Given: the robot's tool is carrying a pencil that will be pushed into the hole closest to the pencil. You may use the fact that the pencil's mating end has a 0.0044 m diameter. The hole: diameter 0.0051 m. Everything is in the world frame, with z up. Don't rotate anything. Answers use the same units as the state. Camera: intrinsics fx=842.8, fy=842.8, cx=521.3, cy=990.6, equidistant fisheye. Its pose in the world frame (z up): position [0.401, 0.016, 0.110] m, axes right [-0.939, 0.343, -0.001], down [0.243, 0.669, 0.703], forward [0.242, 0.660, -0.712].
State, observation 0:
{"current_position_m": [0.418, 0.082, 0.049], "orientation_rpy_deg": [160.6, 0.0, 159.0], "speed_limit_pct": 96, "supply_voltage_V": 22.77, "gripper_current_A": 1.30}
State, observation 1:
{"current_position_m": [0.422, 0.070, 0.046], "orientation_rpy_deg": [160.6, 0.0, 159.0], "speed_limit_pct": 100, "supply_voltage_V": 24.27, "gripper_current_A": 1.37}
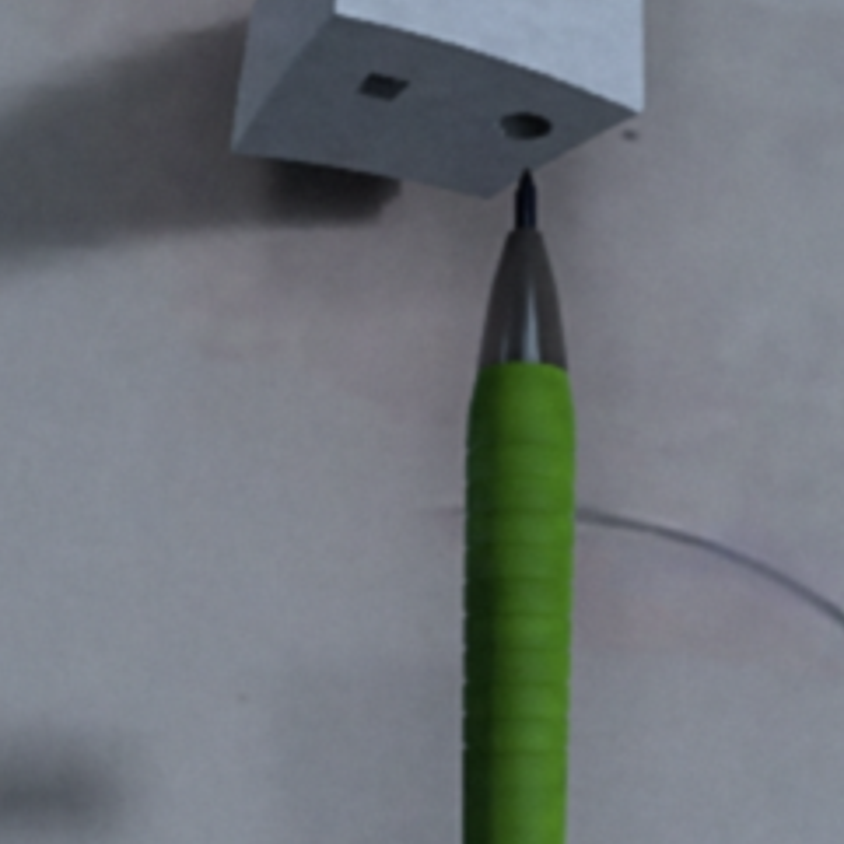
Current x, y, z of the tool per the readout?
[0.422, 0.070, 0.046]
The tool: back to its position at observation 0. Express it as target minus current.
[-0.004, 0.012, 0.003]
